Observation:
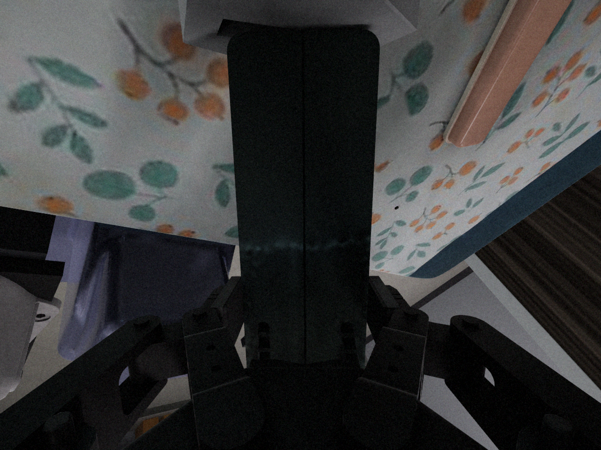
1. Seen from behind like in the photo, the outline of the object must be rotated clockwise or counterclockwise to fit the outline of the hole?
clockwise
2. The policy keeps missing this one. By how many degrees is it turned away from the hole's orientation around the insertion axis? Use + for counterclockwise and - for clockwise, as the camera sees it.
24.5°
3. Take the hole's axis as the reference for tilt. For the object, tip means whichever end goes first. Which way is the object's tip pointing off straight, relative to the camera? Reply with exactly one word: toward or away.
away
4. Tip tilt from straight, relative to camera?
4.0° away from the camera.
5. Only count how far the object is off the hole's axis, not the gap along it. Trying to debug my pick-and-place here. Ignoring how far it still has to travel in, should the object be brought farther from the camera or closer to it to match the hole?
Farther
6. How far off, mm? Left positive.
-3.7 mm
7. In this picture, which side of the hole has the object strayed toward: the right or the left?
It has strayed toward the right.
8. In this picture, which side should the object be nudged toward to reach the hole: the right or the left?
It should be nudged toward the left.
